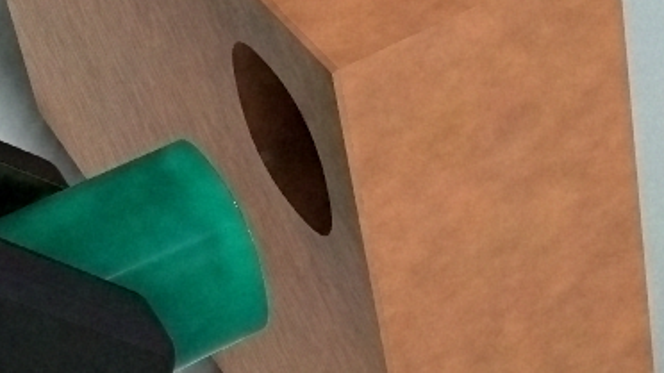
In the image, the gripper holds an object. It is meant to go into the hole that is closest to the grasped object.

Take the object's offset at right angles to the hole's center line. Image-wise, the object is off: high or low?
Low
